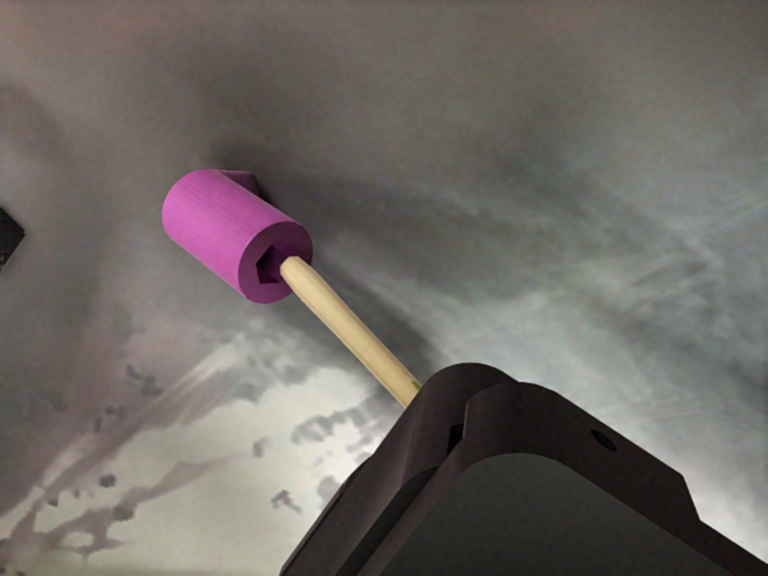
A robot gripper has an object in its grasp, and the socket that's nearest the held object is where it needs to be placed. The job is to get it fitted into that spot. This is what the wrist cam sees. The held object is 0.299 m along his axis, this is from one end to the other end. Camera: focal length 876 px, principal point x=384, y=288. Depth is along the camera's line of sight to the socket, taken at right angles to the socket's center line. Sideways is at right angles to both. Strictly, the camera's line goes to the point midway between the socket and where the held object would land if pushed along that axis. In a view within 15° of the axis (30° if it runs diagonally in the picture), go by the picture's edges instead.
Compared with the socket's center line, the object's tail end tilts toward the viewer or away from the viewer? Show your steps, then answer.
Leading end at x=286, y=262
30 mm back along its center line: x=362, y=342
If it were straight, that would be at x=365, y=317
The difference has a component of 14.7 px away from the viewer
At about 2.86 px/mm, that's 14.7 / 2.86 = 5.1 mm
Its tail end leans asin(5.1 / 30) = 10° that way, so its leading end points toward the viewer
Final answer: away
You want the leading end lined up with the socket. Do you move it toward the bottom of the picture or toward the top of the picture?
down
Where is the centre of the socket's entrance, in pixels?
x=276, y=263
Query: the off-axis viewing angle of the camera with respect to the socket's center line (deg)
44°
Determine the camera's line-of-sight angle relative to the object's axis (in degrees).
55°
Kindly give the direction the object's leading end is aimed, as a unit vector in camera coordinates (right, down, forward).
[-0.62, -0.61, 0.50]
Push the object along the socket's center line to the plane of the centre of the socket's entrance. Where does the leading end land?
x=282, y=259
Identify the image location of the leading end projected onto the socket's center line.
x=280, y=265
